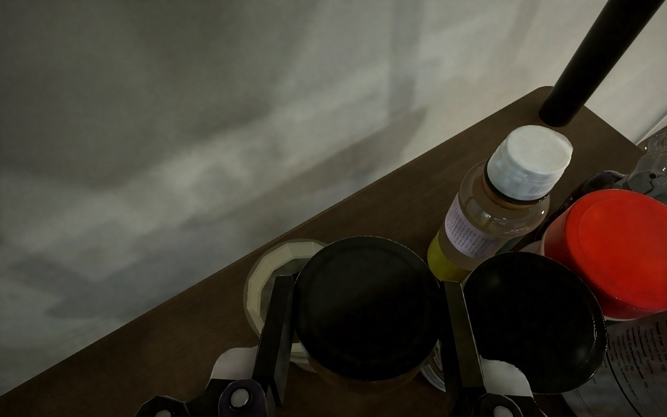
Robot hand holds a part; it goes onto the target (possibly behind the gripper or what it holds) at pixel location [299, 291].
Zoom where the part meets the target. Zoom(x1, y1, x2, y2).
zoom(120, 7, 530, 417)
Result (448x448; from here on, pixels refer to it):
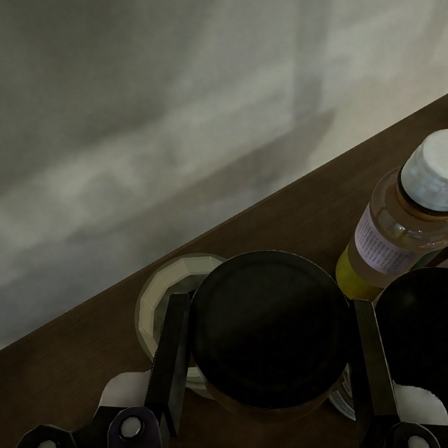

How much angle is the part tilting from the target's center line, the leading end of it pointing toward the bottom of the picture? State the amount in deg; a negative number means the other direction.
10.4

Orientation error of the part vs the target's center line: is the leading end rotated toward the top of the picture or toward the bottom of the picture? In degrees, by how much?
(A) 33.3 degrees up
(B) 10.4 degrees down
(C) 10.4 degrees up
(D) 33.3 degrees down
B

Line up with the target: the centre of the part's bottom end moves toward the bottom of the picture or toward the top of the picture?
Up

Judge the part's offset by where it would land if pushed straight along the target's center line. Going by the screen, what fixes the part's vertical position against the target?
Bring it higher
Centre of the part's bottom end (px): (267, 343)
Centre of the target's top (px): (196, 310)
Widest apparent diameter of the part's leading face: 150 px
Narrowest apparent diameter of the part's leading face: 143 px
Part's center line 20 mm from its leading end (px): (269, 320)
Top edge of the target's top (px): (198, 255)
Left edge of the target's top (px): (137, 311)
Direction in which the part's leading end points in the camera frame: [0.04, 0.61, 0.79]
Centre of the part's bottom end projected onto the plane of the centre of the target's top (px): (267, 346)
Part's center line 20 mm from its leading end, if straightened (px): (268, 331)
